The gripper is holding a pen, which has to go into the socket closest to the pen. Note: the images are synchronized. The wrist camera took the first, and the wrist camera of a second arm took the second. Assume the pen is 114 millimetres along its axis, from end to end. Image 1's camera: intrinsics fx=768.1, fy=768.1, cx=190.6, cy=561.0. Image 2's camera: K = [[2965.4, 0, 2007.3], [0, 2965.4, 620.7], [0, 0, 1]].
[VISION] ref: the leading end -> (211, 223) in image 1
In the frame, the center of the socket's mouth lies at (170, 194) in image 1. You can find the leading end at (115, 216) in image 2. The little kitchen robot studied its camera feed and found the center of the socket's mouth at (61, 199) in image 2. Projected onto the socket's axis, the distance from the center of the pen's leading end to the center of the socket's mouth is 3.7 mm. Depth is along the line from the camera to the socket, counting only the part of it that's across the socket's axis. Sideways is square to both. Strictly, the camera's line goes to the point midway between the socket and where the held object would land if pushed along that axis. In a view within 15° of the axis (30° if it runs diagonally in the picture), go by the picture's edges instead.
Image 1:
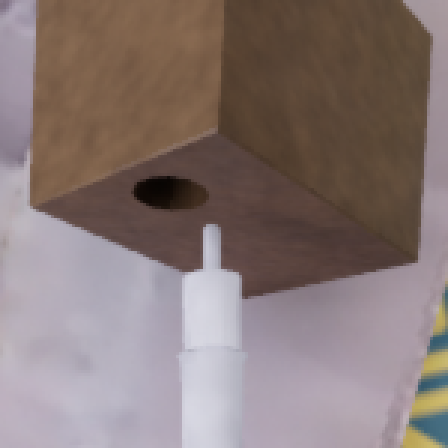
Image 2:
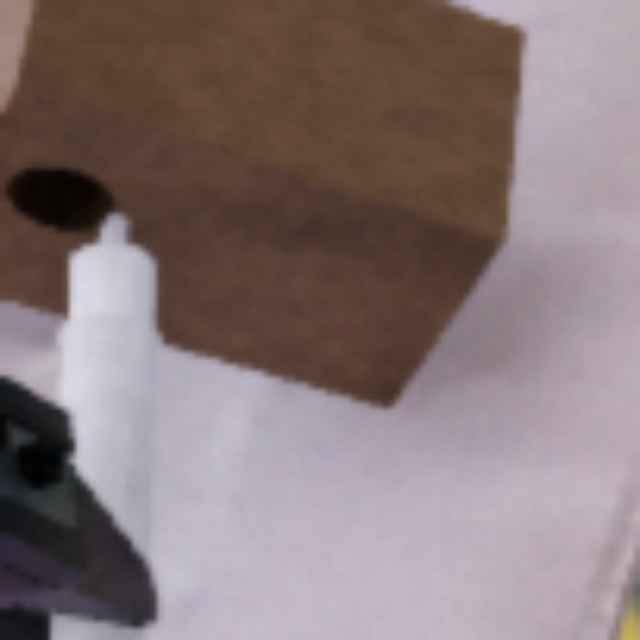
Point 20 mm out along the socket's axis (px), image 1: (165, 318)
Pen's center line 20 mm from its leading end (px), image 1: (212, 348)
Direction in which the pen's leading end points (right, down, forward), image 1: [-0.01, -0.99, -0.12]
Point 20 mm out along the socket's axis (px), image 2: (38, 310)
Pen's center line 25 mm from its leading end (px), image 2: (110, 363)
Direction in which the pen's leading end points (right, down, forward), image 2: [-0.27, -0.84, 0.48]
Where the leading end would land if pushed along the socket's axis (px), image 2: (119, 196)
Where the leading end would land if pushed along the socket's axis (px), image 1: (212, 200)
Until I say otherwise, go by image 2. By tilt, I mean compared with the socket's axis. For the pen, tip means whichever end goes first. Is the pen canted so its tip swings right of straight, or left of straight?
Left
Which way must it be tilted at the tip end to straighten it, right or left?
right
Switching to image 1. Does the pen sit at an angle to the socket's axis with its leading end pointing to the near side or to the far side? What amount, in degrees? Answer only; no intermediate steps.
4° to the near side
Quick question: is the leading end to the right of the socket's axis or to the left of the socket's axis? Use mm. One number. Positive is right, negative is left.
6.9
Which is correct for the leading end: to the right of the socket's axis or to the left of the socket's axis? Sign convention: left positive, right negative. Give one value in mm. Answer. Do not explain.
-6.9
